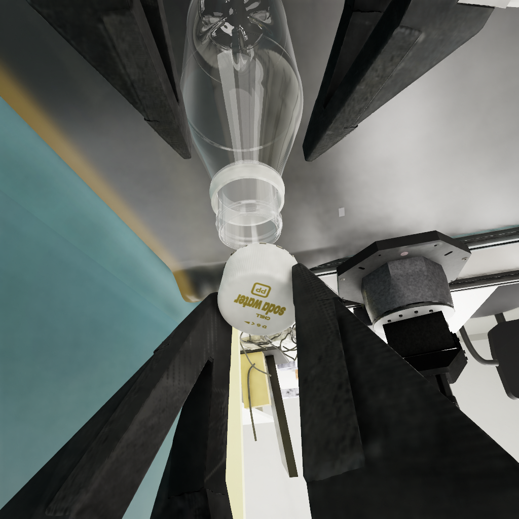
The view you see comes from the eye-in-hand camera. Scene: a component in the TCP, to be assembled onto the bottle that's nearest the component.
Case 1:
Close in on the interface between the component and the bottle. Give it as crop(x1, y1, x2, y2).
crop(170, 170, 360, 360)
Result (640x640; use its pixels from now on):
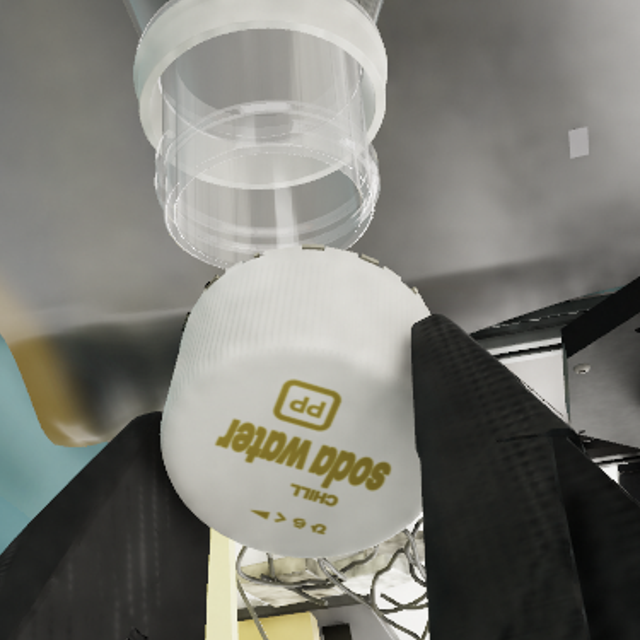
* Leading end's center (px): (311, 356)
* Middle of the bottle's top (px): (269, 215)
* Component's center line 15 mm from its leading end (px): (303, 440)
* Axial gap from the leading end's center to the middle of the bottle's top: 13.6 mm
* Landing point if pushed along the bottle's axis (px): (304, 260)

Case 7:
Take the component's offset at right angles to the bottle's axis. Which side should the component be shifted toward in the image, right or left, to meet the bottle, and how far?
Left, 3.7 mm

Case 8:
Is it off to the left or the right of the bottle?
right

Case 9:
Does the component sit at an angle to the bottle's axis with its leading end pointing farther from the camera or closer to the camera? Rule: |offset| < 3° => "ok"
Farther

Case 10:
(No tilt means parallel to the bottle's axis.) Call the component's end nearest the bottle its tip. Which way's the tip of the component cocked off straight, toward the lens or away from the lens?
Away

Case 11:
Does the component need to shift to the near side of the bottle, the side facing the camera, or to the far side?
near

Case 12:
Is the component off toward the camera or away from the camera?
away from the camera

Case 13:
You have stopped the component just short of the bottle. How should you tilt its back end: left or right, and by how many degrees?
Right, 6.5°

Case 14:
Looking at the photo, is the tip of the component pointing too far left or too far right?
It's pointing too far right.
